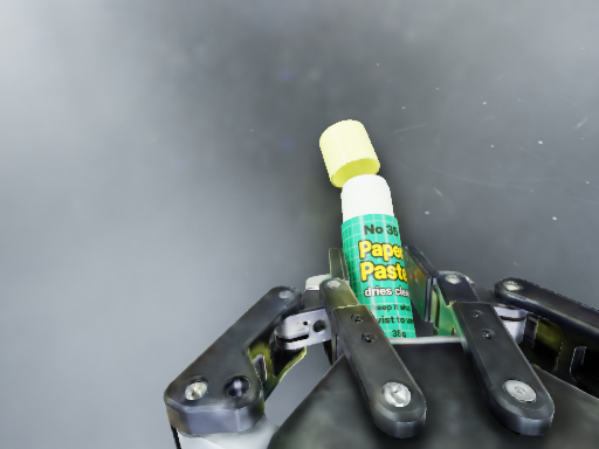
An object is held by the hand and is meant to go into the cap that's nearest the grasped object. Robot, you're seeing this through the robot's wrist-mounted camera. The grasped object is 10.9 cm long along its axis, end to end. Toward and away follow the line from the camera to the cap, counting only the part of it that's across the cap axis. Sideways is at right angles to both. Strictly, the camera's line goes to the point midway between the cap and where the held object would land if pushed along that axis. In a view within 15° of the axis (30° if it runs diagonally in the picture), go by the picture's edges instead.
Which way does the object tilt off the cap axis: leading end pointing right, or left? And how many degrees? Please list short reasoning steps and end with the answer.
Leading end at (364, 185)
50 mm back along its center line: (374, 270)
If it were straight, that would be at (394, 267)
The difference has a component of 20.3 px left
At about 2.01 px/mm, that's 20.3 / 2.01 = 10.1 mm
Its back end leans asin(10.1 / 50) = 12° that way, so its leading end points right
So: Right, 12°
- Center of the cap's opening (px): (355, 173)
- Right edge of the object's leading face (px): (386, 181)
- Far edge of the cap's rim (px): (359, 184)
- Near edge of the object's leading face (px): (360, 174)
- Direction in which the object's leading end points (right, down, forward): [-0.02, -0.92, 0.39]
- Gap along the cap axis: 12.0 mm
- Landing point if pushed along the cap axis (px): (357, 168)
